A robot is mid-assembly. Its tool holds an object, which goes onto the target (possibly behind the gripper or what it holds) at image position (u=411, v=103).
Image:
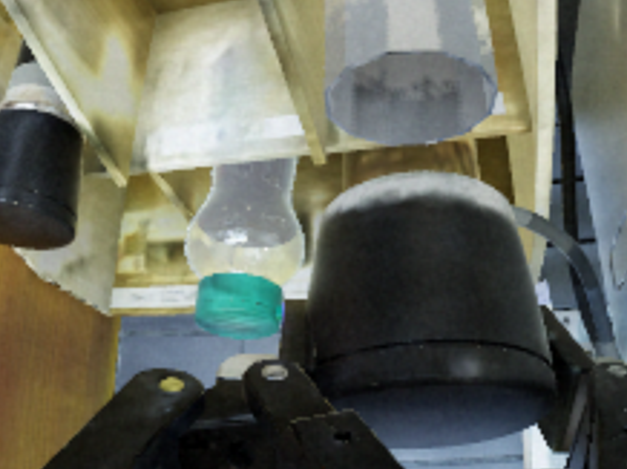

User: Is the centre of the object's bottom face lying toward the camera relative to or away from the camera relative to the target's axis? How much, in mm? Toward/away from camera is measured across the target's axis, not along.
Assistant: 2.1 mm away

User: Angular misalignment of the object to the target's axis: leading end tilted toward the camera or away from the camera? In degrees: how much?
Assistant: 8° away

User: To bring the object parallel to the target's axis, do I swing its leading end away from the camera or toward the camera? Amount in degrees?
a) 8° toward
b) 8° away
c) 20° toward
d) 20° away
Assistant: a
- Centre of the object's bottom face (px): [416, 226]
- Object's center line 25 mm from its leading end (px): [420, 315]
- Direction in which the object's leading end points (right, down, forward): [0.05, -0.83, 0.56]
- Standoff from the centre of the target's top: 36.3 mm
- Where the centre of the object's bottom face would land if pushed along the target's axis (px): [409, 107]
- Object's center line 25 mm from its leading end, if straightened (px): [420, 320]
